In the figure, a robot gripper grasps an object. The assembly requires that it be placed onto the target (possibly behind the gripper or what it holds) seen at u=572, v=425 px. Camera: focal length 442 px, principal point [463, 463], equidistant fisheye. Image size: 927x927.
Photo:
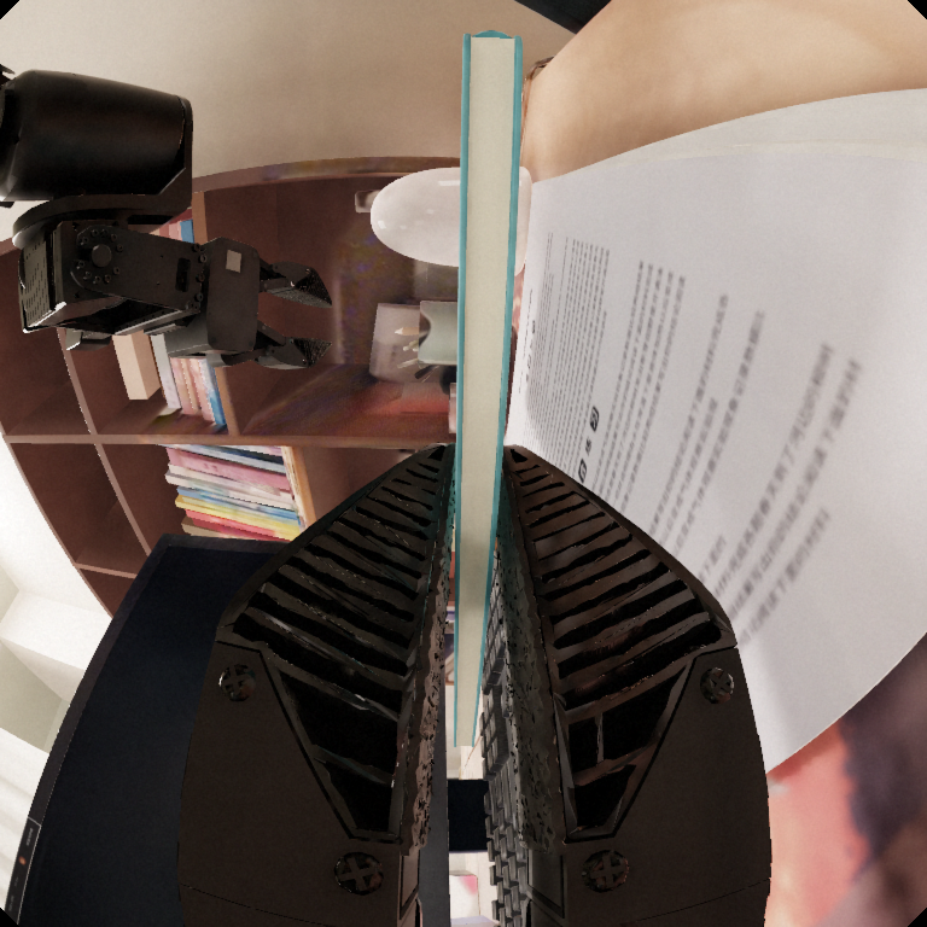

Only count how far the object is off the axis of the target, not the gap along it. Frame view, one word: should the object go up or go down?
down

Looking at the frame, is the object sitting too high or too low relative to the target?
Too high

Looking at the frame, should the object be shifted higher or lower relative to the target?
Lower

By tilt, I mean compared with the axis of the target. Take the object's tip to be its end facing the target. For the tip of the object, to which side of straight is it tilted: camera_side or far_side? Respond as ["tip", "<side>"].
["tip", "camera_side"]

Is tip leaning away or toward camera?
toward

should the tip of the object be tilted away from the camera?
yes

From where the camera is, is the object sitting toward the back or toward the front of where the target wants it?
front

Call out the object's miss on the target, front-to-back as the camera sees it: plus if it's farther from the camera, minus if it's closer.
-15.6 mm
